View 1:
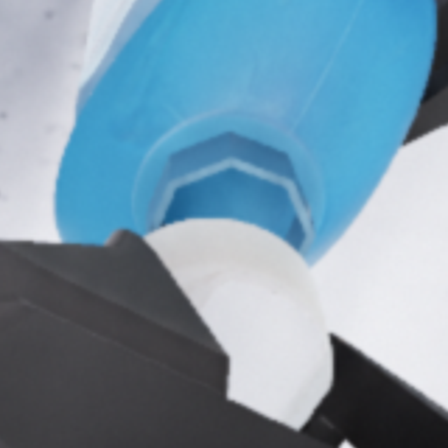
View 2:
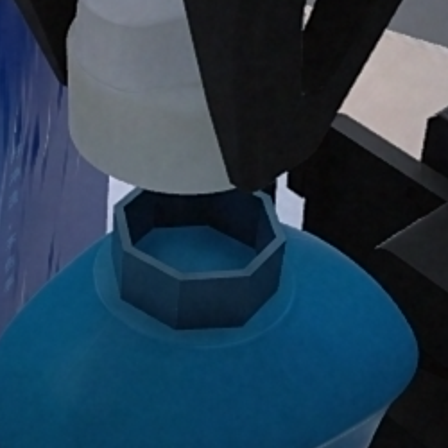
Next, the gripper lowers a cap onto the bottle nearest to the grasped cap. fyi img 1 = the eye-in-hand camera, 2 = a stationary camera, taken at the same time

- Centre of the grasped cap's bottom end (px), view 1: x=211, y=317
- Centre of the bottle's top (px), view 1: x=231, y=236
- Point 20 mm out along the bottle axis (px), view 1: x=237, y=301
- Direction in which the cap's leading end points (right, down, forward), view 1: [-0.09, -0.50, 0.86]
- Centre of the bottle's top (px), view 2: x=198, y=222
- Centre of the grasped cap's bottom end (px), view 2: x=180, y=123
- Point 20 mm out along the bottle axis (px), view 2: x=209, y=116
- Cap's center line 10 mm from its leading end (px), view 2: x=184, y=64
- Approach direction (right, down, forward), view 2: [0.01, 0.78, 0.62]
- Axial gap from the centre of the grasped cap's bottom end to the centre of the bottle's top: 20 mm
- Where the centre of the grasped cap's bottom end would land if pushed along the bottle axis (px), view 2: x=171, y=228
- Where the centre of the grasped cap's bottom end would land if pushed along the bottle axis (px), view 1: x=208, y=252
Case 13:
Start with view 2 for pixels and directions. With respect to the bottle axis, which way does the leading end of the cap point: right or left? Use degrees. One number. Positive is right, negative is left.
+1
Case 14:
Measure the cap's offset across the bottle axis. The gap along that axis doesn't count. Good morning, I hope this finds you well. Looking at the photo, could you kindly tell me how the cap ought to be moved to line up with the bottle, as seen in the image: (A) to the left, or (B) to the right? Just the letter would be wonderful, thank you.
B
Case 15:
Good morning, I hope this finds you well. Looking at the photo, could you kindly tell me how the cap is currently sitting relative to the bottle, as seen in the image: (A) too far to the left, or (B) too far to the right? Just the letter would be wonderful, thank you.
A
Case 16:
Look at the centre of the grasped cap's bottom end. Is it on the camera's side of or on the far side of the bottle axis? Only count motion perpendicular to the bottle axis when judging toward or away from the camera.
Camera's side
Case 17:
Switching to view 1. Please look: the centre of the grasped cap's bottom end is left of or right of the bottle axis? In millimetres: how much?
4 mm left
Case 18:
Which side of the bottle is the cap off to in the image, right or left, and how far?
Left, 4 mm
